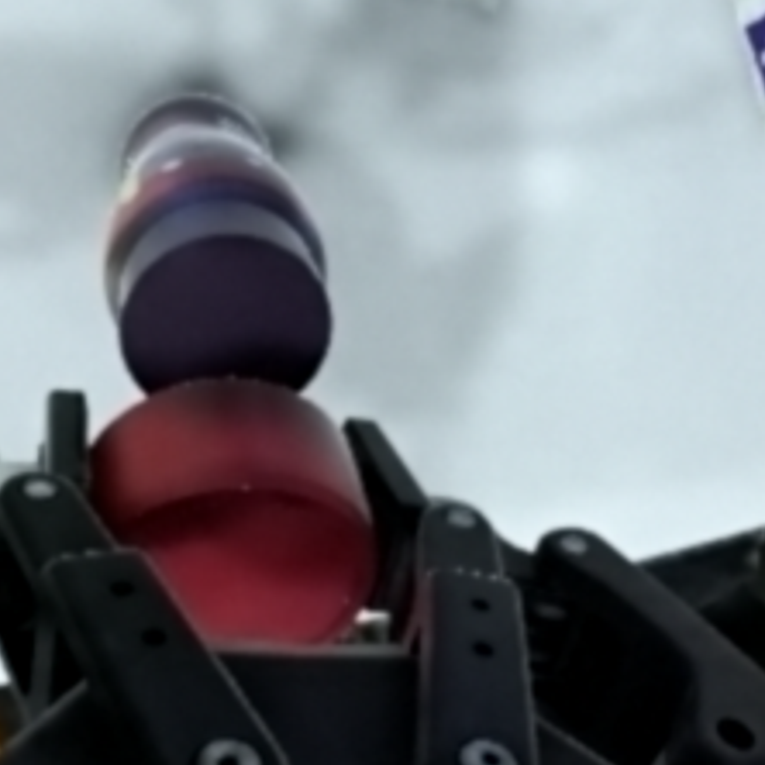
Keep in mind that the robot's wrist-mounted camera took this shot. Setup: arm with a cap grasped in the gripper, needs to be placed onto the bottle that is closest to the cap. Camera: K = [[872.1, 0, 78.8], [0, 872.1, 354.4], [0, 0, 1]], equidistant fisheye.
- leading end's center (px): x=215, y=489
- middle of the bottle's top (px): x=226, y=334
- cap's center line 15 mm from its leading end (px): x=220, y=546
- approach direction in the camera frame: [0.06, -0.49, 0.87]
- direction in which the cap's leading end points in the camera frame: [0.05, -0.55, 0.84]
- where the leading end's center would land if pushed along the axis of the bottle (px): x=208, y=429
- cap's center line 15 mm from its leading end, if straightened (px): x=220, y=542
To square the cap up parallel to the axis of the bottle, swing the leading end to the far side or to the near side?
far side
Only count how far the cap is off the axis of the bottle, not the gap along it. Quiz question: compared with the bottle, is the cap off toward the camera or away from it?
Away from it
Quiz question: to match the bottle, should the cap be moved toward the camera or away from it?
Toward it
